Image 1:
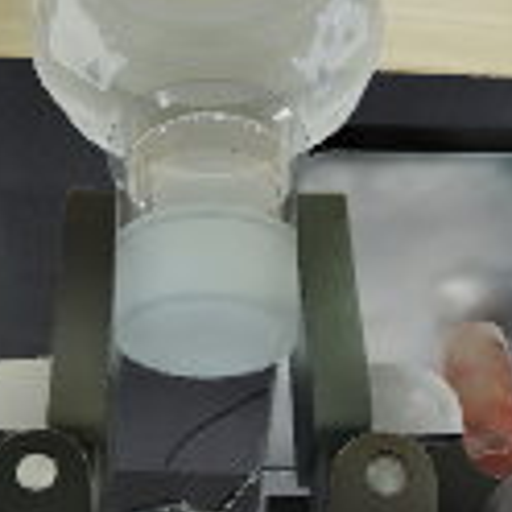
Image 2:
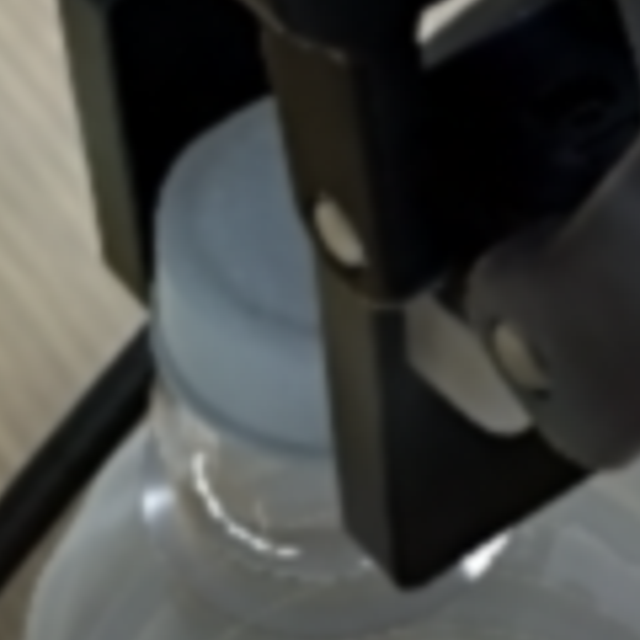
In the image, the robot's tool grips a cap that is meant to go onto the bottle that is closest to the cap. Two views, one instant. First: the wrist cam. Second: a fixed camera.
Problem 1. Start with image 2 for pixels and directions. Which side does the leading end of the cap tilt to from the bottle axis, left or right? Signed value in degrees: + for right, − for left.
-6
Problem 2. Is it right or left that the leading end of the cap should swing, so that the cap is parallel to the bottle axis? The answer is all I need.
Right
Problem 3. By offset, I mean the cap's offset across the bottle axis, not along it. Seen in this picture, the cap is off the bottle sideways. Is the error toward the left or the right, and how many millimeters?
Toward the right, 3.2 mm
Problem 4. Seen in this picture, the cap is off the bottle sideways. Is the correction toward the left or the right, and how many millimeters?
Toward the left, 3.2 mm
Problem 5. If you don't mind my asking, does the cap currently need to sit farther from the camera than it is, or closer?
closer
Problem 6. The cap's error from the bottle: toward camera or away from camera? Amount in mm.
Away from camera, 1.4 mm.
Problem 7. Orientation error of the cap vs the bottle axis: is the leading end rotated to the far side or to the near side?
Near side
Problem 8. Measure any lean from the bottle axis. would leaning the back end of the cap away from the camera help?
no
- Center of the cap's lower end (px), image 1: [207, 262]
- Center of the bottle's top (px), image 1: [208, 213]
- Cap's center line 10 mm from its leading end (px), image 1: [207, 324]
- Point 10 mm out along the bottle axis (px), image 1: [209, 267]
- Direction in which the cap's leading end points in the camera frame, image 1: [0.00, -0.76, 0.65]
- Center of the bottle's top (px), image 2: [314, 384]
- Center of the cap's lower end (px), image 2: [343, 314]
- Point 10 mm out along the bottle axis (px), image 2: [297, 309]
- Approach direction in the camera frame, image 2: [0.18, 0.60, 0.78]
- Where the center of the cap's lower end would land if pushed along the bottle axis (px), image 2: [352, 360]
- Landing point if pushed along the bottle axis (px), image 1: [207, 229]
